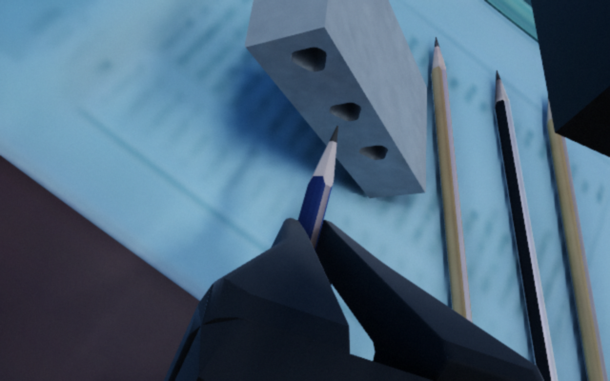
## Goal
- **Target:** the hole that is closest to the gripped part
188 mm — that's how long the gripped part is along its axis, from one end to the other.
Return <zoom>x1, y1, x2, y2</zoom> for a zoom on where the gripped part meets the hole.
<zoom>260, 60, 430, 230</zoom>
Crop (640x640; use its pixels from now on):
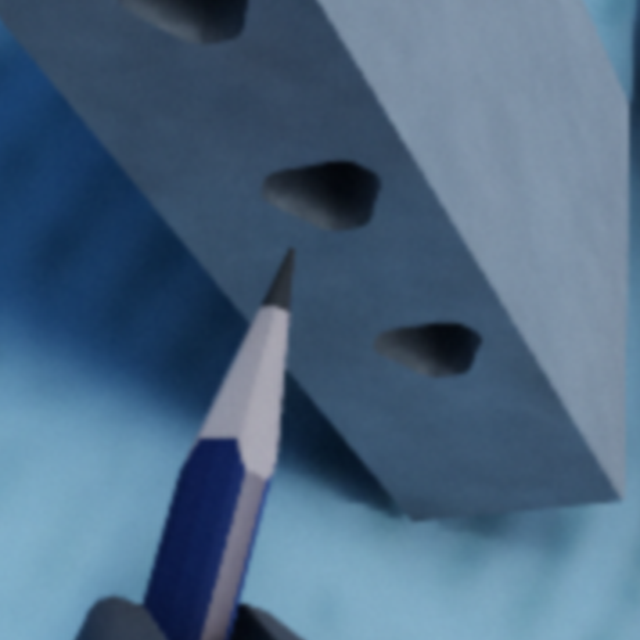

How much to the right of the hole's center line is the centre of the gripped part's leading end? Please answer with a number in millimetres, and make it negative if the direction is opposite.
-2.2

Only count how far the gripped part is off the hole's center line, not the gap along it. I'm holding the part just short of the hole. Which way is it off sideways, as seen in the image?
Left.

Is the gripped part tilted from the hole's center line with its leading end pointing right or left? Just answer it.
right

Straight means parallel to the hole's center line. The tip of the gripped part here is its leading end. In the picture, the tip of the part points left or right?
right

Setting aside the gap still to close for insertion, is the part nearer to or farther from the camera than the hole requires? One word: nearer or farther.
farther

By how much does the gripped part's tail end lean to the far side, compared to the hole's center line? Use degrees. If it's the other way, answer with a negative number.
1

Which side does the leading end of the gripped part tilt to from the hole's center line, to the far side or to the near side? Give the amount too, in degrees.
1° to the near side
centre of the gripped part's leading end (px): [291, 249]
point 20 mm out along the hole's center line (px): [305, 422]
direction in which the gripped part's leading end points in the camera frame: [0.25, -0.88, 0.40]
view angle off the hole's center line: 56°

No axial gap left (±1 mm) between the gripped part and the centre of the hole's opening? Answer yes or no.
no
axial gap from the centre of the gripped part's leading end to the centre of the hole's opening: 4.3 mm
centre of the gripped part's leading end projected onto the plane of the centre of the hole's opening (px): [296, 203]
